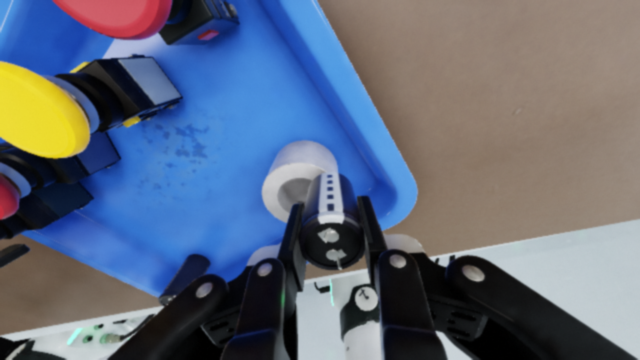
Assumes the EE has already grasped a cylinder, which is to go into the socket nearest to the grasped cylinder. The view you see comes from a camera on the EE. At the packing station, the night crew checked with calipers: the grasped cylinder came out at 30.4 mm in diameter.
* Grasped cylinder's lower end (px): (330, 192)
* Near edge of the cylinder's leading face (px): (332, 171)
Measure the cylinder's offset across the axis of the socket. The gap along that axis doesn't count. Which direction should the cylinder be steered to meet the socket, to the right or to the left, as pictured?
It should be steered to the left.
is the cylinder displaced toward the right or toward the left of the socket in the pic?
toward the right
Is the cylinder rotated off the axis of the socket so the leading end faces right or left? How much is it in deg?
Right, 2°
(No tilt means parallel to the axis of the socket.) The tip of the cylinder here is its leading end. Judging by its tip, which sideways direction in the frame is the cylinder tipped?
Right
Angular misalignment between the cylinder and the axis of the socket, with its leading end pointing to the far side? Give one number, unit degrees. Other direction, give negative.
+9
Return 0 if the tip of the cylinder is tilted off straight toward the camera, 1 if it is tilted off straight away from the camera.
1
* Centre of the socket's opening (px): (301, 198)
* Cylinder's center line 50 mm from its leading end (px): (332, 242)
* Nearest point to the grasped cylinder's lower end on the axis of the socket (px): (300, 205)
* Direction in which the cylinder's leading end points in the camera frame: [0.04, -0.39, 0.92]
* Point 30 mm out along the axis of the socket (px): (296, 228)
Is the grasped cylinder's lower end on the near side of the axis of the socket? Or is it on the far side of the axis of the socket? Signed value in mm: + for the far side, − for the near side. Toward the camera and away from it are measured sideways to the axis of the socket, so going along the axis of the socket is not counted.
-13.0
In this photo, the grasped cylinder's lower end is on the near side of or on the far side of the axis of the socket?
Near side
